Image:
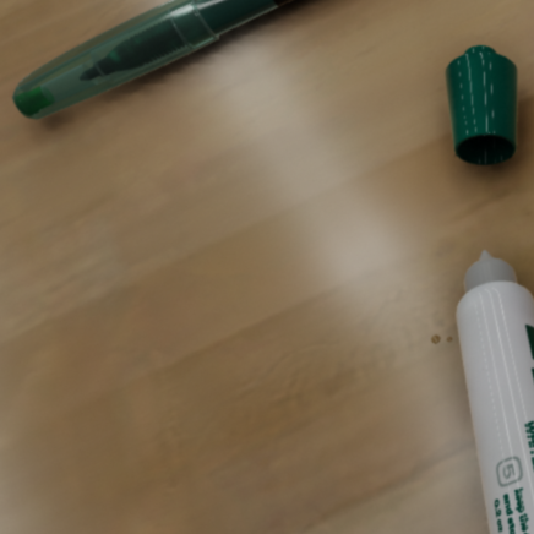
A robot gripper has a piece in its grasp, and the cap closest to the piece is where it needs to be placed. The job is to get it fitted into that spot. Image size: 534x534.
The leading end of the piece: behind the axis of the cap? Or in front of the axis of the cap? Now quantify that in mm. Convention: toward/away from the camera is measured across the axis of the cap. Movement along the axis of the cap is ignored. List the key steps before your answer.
Leading end at (484, 251), cap at (485, 150)
Gap along the axis ≈ 26.3 mm
Pushed straight in, it lands at (479, 151)
Its miss has a component of 1.1 px away from the viewer
Scale that way ≈ 2.11 px/mm
Offset = 1.1 / 2.11 = 0.5 mm
Answer: 0.5 mm behind
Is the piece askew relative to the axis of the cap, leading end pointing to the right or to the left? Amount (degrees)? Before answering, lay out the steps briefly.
Leading end at (484, 251)
50 mm back along its center line: (522, 444)
If it were straight, that would be at (496, 470)
The difference has a component of 26.8 px to the right
At about 4.94 px/mm, that's 26.8 / 4.94 = 5.4 mm
Its rear end leans asin(5.4 / 50) = 6° that way, so its leading end points to the left
Answer: 6 degrees left
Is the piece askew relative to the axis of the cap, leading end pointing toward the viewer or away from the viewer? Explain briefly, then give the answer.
If it were straight, the piece would be seen about 67° from end-on
It's seen about 50° from end-on
Its rear end leans 67 - 50 = 17° toward the viewer, so its leading end points away from the viewer
Answer: Away
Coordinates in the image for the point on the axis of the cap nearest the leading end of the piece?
(491, 250)
